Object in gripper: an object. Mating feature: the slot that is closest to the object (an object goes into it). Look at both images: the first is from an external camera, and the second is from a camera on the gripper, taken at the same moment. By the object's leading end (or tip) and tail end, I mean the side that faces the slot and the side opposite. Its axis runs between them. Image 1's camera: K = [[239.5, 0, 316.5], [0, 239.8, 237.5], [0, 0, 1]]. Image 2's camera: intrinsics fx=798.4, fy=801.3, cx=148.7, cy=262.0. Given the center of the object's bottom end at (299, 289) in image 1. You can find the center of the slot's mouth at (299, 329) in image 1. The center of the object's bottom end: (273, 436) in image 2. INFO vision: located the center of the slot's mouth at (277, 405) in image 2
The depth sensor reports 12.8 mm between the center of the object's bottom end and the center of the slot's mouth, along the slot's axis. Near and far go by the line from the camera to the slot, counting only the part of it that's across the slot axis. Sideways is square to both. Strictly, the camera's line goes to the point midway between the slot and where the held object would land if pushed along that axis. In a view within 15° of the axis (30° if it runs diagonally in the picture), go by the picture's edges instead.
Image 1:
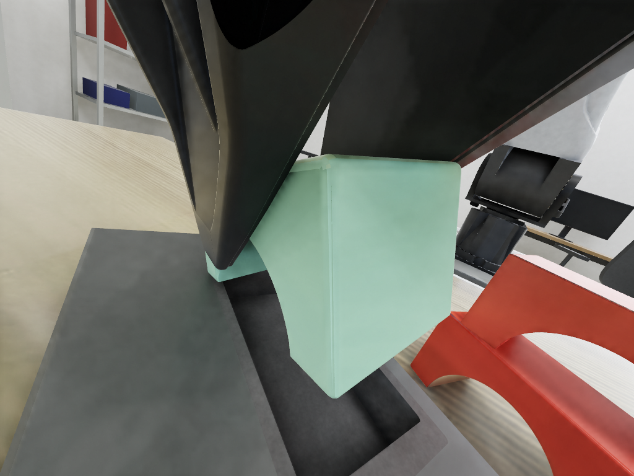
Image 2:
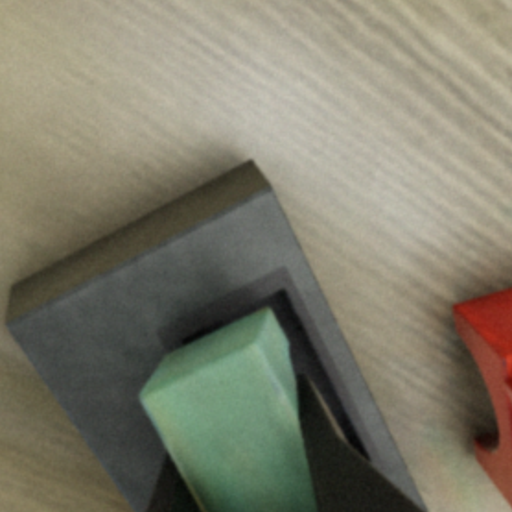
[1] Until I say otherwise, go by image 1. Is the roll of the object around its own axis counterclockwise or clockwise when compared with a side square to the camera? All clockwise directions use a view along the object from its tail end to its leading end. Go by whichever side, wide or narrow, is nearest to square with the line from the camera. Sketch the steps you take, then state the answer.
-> Across its leading end, its midline runs from (241, 308) to (342, 274)
Square to the camera, that would run from (239, 294) to (356, 285)
So it's rolled about 32° counterclockwise
So: Counterclockwise

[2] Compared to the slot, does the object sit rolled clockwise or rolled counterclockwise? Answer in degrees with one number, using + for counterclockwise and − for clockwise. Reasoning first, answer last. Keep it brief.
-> Across its leading end, its midline runs from (241, 308) to (342, 274)
Matched to the slot, that would run from (240, 307) to (344, 275)
So it's rolled about 3° counterclockwise
So: +3

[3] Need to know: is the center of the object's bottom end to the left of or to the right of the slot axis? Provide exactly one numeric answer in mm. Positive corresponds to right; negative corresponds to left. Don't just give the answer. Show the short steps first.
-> Leading end at (299, 289), slot at (299, 329)
Gap along the axis ≈ 12.8 mm
Pushed straight in, it lands at (285, 327)
Its miss has a component of 14.0 px left
Scale that way ≈ 3.65 px/mm
Offset = 14.0 / 3.65 = 3.8 mm
So: -3.8

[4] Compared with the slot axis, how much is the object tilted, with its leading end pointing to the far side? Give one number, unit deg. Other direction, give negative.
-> -6
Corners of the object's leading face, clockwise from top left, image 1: (207, 272), (288, 254), (451, 317), (334, 405)
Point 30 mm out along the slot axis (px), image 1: (337, 232)
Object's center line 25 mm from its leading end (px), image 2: (261, 482)
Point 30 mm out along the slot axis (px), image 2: (308, 479)
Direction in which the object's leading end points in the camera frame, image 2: [0.25, -0.20, 0.95]
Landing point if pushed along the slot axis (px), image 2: (262, 407)
